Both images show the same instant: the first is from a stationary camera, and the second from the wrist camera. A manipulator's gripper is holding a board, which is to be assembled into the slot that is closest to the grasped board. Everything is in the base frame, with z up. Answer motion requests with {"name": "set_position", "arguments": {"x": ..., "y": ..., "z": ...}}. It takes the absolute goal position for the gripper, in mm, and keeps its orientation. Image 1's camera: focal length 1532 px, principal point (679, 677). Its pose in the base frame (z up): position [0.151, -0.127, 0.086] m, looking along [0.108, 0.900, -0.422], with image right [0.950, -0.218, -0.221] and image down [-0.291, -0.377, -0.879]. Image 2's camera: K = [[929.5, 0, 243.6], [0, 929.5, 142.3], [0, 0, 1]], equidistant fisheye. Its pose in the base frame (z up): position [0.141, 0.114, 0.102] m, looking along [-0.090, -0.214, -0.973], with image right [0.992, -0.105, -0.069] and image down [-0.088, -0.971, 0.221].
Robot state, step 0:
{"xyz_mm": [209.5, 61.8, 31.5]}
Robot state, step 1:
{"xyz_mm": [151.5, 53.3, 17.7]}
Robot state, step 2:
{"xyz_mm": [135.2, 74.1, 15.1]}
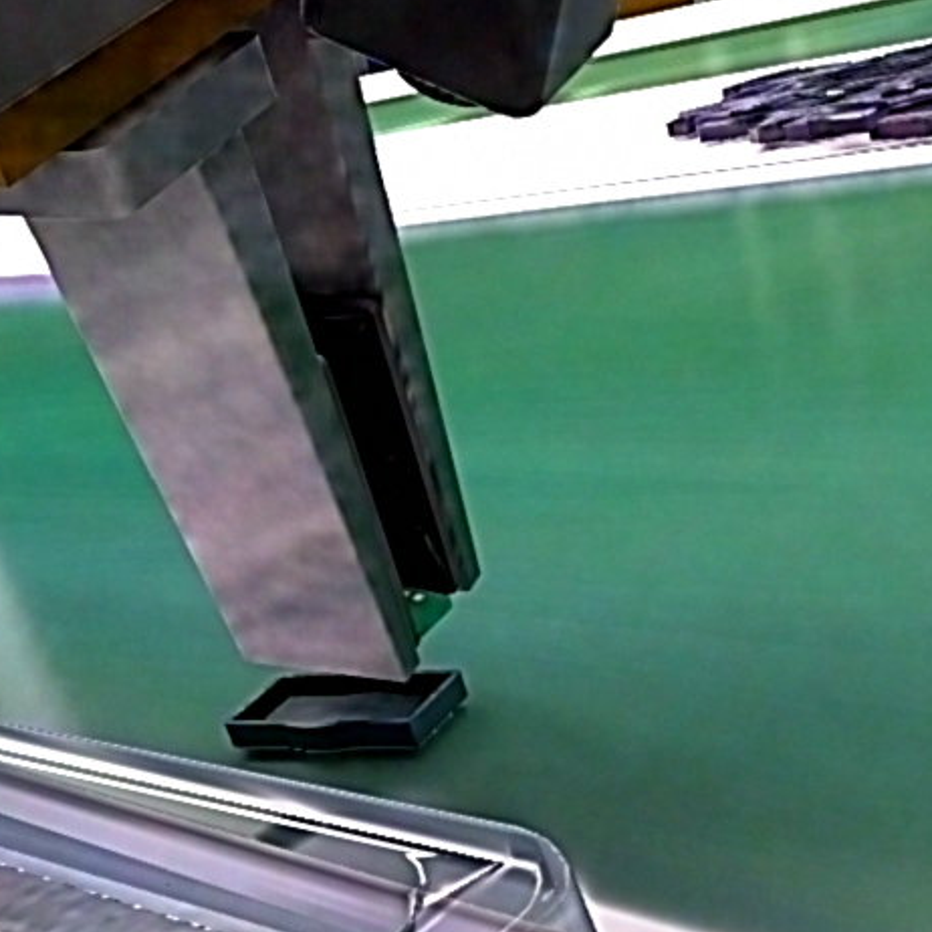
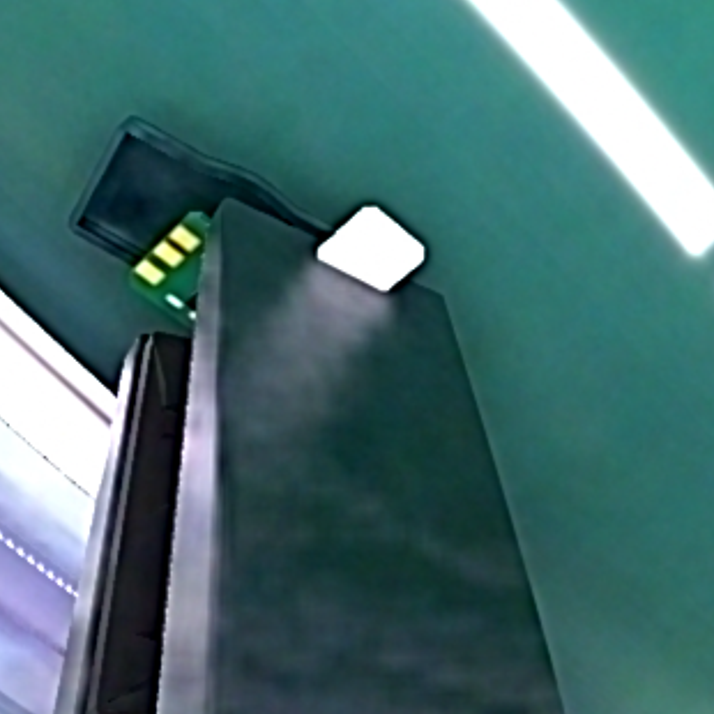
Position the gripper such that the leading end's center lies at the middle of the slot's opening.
{"name": "set_position", "arguments": {"x": 129.0, "y": 78.4, "z": 1.3}}
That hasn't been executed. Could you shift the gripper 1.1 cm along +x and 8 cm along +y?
{"name": "set_position", "arguments": {"x": 146.2, "y": 154.1, "z": 15.1}}
